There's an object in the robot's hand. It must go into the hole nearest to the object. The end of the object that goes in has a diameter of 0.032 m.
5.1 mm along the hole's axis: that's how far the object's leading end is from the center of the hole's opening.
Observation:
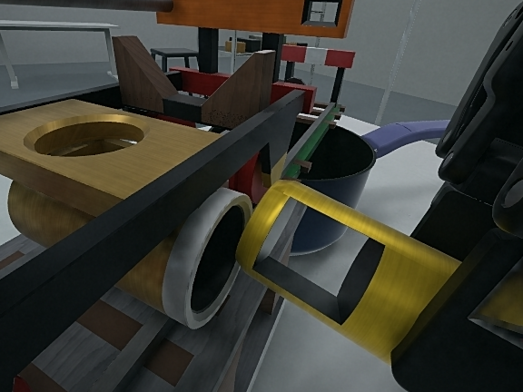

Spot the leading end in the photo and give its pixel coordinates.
x=259, y=219

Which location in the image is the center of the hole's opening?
x=224, y=258

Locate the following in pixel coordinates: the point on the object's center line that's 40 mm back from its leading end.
x=388, y=292

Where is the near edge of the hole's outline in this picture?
x=202, y=256

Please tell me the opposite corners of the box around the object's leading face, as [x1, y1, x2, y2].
[233, 177, 282, 261]

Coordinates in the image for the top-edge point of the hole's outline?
x=245, y=204

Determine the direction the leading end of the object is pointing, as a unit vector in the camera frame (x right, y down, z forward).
[-0.84, -0.45, 0.31]

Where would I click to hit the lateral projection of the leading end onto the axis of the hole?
x=239, y=265

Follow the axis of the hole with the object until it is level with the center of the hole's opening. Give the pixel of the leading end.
x=244, y=214

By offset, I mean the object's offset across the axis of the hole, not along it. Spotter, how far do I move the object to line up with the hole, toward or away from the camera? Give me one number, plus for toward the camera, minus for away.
+3 mm

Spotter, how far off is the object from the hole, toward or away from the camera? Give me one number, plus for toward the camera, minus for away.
-3 mm

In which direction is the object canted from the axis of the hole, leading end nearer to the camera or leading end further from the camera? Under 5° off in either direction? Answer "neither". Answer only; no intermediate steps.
neither

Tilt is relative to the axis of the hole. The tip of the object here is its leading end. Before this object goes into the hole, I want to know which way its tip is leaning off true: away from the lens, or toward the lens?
Toward the lens

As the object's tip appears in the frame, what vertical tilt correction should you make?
Tip tilted down

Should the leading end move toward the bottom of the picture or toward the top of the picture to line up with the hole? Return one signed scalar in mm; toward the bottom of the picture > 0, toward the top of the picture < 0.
15

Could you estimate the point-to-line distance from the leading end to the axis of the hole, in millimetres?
15 mm
